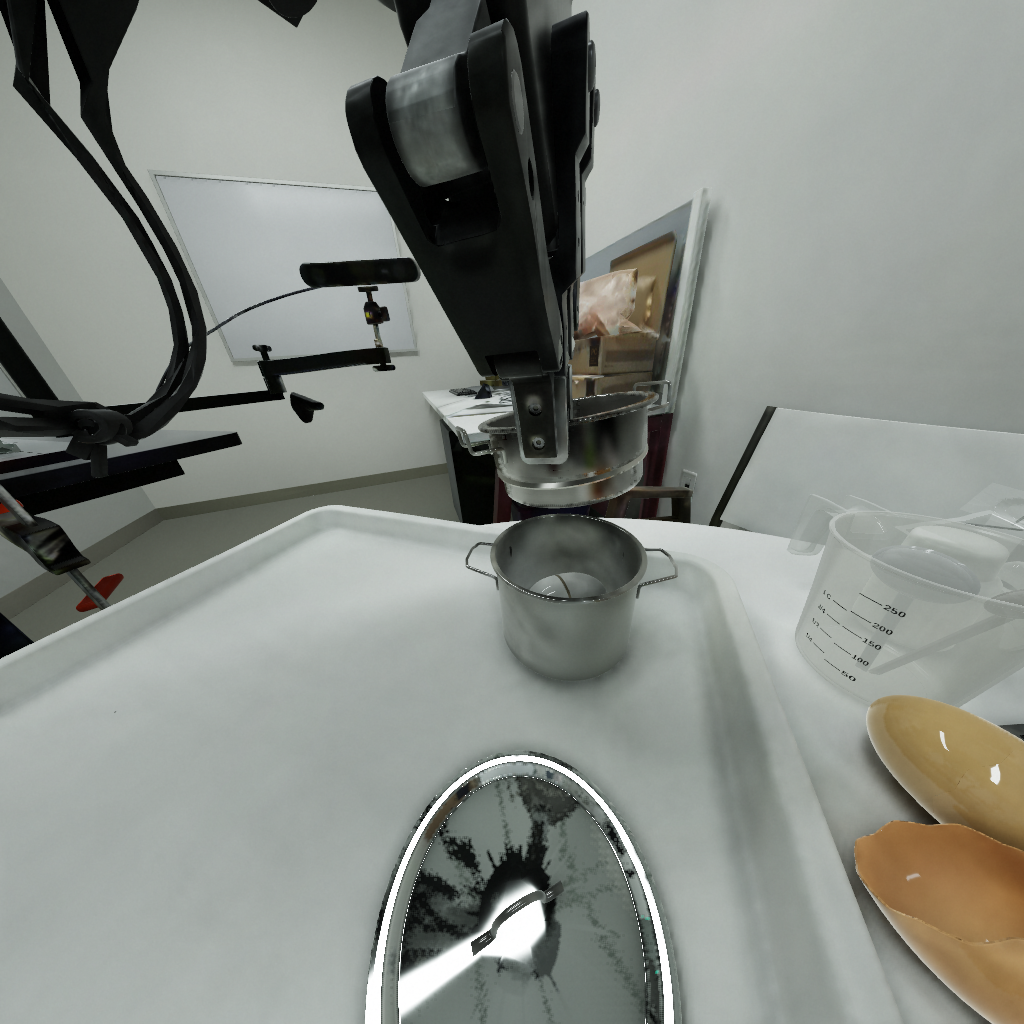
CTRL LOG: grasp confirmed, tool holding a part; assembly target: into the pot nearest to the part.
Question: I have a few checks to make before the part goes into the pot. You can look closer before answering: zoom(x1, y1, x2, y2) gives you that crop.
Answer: zoom(440, 400, 730, 690)
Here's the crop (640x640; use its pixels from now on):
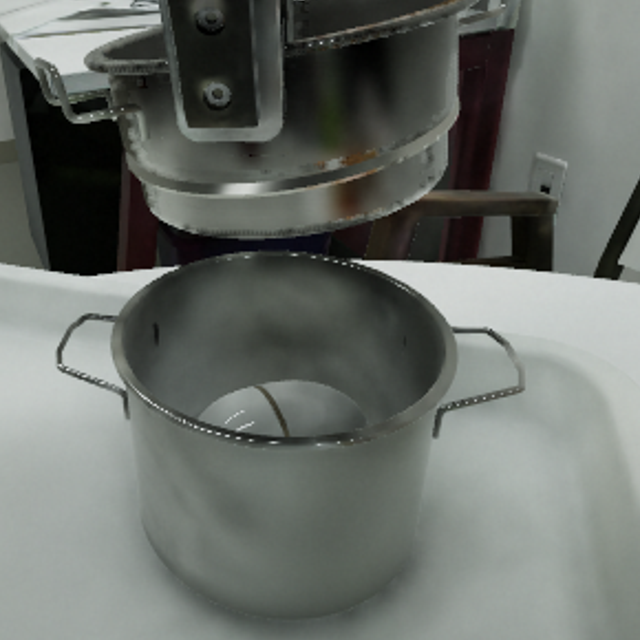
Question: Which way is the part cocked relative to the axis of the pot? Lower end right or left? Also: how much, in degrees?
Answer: Right, 7 deg
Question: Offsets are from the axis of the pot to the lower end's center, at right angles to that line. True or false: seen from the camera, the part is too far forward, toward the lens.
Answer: False
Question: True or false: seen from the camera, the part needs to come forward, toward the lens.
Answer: True
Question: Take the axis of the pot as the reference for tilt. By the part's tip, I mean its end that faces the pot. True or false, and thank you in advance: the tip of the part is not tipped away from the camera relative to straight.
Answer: True
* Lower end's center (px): (289, 182)
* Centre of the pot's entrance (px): (277, 326)
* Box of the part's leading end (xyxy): [151, 138, 441, 242]
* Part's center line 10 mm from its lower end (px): (285, 148)
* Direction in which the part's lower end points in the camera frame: [0.19, 0.90, 0.40]
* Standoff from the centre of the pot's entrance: 38 mm
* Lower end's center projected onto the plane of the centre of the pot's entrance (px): (286, 294)
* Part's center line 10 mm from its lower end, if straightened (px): (290, 148)
